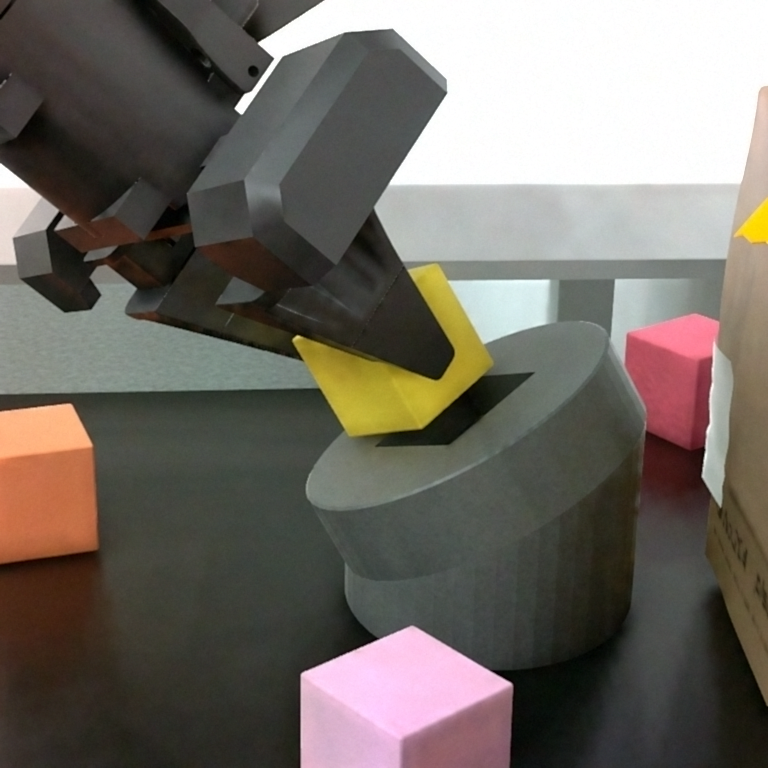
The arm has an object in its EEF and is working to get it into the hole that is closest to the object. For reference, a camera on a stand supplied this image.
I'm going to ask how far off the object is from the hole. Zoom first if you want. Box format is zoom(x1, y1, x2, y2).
zoom(290, 170, 720, 600)
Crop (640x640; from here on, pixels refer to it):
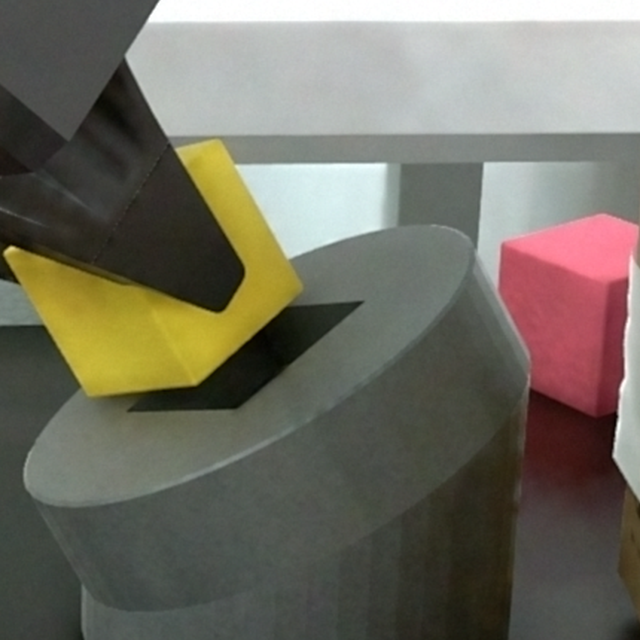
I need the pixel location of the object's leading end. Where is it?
[196, 346]
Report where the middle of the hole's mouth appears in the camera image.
[243, 357]
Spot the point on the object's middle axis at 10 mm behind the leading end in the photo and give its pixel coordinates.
[172, 304]
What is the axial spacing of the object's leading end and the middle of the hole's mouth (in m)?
0.001
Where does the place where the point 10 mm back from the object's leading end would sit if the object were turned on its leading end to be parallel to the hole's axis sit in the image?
[173, 303]
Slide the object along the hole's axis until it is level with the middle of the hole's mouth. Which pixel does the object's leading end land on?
[199, 350]
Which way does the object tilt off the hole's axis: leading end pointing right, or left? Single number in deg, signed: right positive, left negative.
1
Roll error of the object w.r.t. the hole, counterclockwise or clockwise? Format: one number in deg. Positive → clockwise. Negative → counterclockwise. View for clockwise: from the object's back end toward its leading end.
-5
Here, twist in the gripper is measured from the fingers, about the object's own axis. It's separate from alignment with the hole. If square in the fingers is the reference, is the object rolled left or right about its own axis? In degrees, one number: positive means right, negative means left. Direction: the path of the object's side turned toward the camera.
10
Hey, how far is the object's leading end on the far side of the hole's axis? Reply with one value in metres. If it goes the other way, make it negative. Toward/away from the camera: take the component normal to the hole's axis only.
0.018
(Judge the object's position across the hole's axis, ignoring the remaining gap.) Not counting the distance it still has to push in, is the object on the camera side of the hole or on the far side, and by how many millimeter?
On the far side, 18 mm.
